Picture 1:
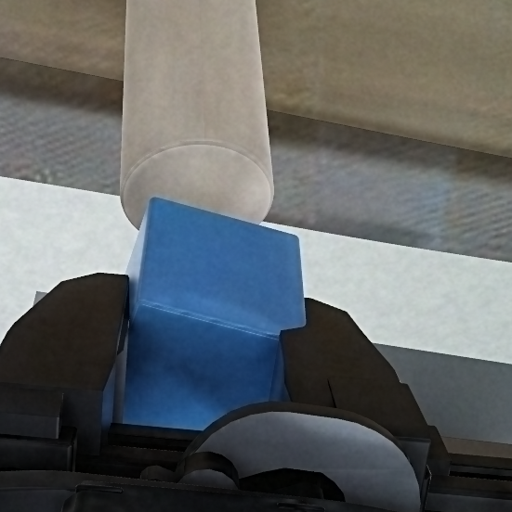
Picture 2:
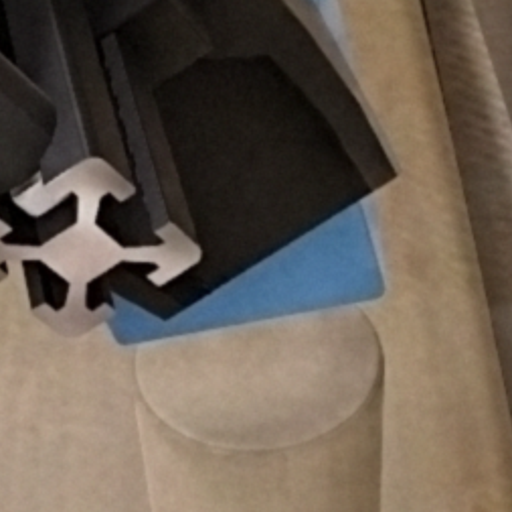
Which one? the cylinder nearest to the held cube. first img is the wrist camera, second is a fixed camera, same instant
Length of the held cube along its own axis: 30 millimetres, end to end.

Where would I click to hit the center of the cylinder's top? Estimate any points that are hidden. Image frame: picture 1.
[196, 200]
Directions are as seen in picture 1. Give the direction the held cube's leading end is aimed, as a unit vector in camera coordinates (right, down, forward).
[0.08, -0.60, 0.79]
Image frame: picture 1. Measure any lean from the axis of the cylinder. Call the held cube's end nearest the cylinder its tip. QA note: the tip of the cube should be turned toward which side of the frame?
Left
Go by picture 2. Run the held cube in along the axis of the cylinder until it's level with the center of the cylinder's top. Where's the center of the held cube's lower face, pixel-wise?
[255, 352]
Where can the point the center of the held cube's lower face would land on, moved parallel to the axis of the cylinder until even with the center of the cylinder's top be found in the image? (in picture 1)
[199, 200]
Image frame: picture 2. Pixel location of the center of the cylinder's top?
[257, 355]
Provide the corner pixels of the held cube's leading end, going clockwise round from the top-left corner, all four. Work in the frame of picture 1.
[150, 193], [301, 234], [247, 352], [110, 317]
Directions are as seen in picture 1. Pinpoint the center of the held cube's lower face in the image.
[202, 277]
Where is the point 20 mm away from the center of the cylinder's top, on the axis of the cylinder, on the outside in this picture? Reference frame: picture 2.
[248, 224]
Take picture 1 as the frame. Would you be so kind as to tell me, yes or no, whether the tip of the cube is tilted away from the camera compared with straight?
Yes
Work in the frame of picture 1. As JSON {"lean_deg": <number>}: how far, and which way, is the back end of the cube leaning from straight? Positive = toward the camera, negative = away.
{"lean_deg": 13.6}
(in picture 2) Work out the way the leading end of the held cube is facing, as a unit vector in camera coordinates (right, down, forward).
[0.21, 0.56, 0.80]
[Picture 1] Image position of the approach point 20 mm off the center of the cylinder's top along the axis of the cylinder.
[199, 279]
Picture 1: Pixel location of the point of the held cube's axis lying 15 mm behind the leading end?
[199, 329]
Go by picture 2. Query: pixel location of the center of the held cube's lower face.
[247, 225]
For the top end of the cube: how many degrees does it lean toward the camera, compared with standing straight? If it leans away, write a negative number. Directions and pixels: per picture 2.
+6.7°
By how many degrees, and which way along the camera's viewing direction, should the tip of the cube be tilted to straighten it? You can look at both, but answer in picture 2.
6.7° toward the camera
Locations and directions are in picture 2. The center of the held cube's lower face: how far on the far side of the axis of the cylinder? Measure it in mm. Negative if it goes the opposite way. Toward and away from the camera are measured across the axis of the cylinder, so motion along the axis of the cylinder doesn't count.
0.5
